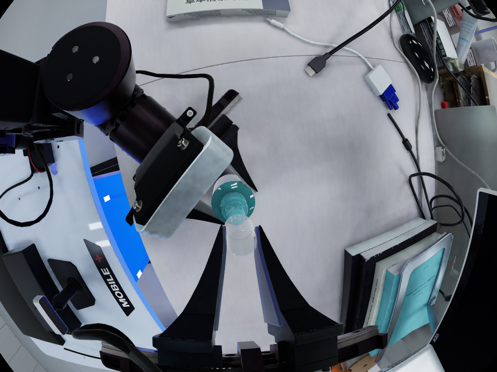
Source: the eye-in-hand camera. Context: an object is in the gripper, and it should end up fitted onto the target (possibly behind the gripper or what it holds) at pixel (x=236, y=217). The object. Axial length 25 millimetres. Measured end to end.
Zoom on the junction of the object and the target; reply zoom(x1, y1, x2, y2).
zoom(200, 170, 300, 270)
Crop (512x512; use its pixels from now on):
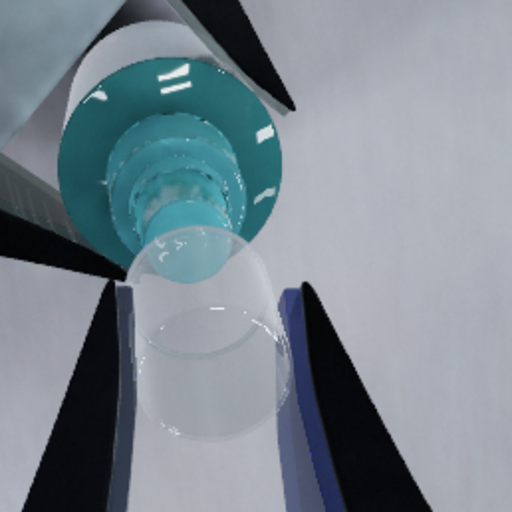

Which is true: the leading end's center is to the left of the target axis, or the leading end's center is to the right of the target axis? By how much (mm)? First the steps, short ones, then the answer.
Leading end at [197, 293], target at [188, 243]
Gap along the axis ≈ 22.8 mm
Pushed straight on, it lands at [187, 241]
Its miss has a component of 0.6 px to the left
Scale that way ≈ 6.2 px/mm
Offset = 0.6 / 6.2 = 0.1 mm
=> Left, 0.1 mm

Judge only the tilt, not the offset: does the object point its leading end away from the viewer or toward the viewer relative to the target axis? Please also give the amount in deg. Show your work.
If it were straight, the object would be seen about 22° from end-on
It's seen about 24° from end-on
Its back end leans 24 - 22 = 2° away from the viewer, so its leading end points toward the viewer
=> Toward, 2 degrees

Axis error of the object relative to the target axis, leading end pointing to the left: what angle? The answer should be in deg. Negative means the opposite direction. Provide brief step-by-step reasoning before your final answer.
Leading end at [197, 293]
20 mm back along its center line: [210, 358]
If it were straight, that would be at [209, 352]
The difference has a component of 0.1 px to the left
At about 8.13 px/mm, that's 0.1 / 8.13 = 0.0 mm
Its back end leans asin(0.0 / 20) = 0° that way
=> 0

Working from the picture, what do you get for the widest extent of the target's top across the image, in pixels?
90 px

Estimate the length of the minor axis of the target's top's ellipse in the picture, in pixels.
84 px

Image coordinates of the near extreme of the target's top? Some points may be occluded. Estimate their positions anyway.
[179, 200]

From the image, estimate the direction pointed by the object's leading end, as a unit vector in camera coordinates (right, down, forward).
[-0.13, -0.22, 0.97]
